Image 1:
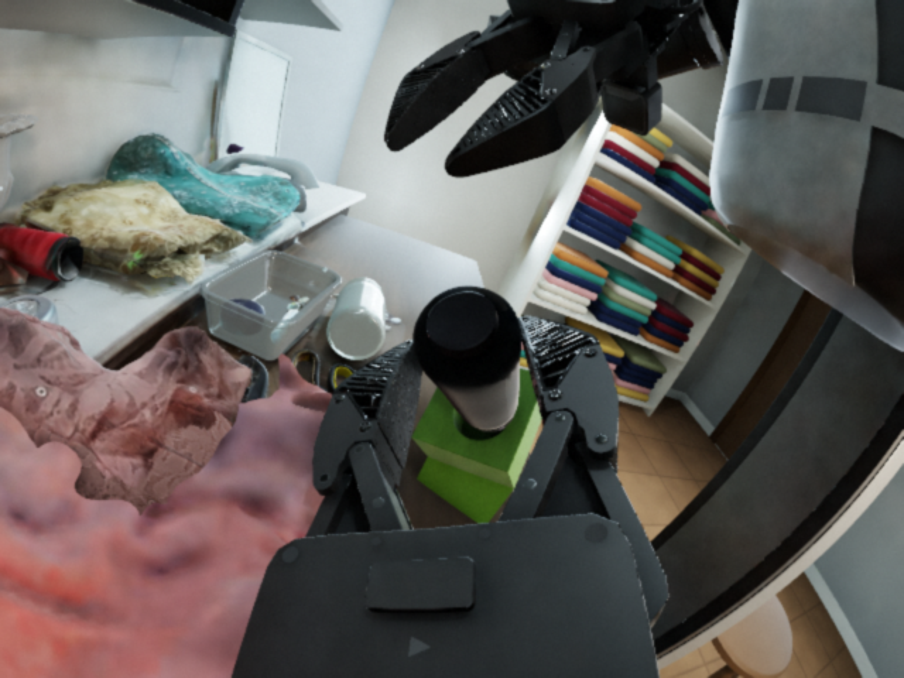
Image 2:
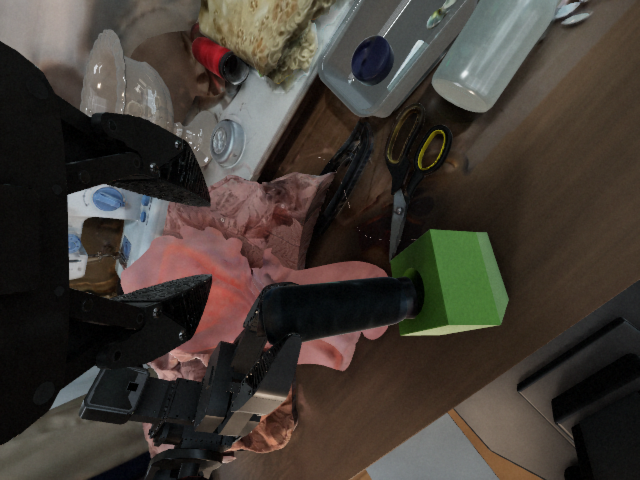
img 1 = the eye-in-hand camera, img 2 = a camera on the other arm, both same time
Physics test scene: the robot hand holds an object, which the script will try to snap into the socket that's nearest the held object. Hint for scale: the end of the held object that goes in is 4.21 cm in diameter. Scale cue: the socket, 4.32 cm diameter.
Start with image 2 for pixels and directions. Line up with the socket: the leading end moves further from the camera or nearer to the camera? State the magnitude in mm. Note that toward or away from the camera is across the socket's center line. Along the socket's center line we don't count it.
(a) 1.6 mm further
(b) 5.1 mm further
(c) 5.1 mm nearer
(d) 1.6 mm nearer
b
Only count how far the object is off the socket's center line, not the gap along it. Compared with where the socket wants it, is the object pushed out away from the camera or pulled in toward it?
Pulled in
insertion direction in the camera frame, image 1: [0.23, 0.58, 0.78]
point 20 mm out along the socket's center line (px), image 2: [390, 291]
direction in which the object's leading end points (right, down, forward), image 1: [0.18, 0.43, 0.88]
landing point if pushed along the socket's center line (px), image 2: [414, 297]
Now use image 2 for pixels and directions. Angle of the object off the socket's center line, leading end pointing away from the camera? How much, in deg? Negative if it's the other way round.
-7
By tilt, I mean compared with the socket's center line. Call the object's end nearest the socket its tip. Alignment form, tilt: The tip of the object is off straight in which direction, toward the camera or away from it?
The tip is off straight by 7° toward the camera.
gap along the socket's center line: 5.0 mm
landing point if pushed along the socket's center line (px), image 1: [491, 410]
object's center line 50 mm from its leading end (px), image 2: [354, 305]
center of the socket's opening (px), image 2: [411, 291]
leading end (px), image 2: [409, 296]
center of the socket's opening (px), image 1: [481, 412]
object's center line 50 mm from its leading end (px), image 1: [482, 384]
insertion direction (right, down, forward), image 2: [0.98, 0.05, 0.18]
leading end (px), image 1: [490, 407]
